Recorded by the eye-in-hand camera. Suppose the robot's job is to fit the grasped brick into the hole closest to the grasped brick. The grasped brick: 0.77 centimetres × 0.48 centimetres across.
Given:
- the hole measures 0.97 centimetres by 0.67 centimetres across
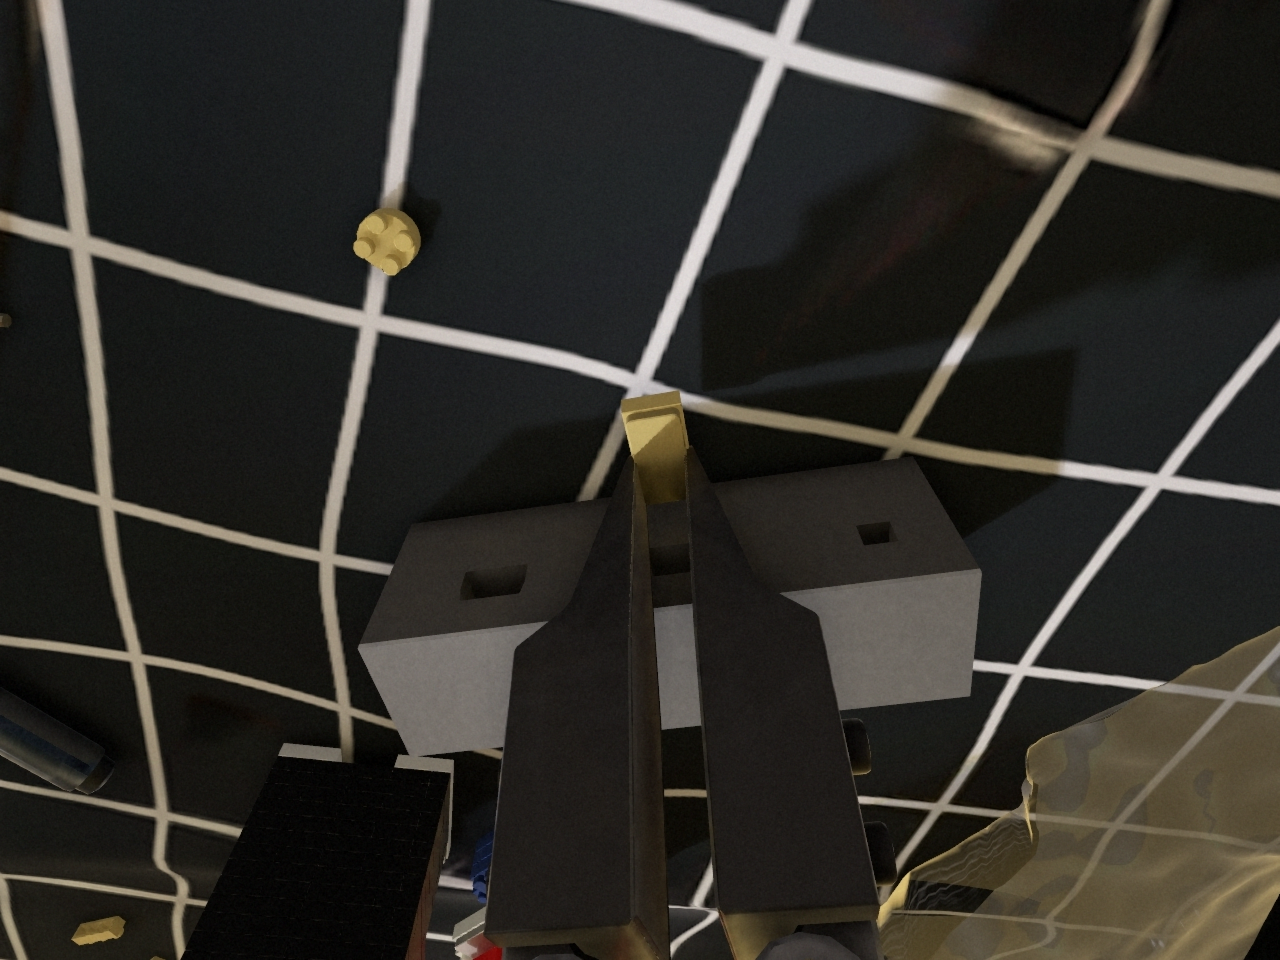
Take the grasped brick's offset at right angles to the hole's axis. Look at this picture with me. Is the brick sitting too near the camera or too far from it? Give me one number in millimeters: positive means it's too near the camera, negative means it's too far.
-3.2 mm

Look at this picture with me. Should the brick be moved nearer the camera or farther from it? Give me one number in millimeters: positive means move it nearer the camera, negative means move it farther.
+3.2 mm

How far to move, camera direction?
3.2 mm toward the camera.

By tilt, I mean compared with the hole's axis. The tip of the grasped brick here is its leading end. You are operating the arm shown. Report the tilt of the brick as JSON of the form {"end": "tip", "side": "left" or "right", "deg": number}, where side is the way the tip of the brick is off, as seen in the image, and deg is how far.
{"end": "tip", "side": "right", "deg": 1.6}

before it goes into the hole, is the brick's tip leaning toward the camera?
no

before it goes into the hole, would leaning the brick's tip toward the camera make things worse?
no
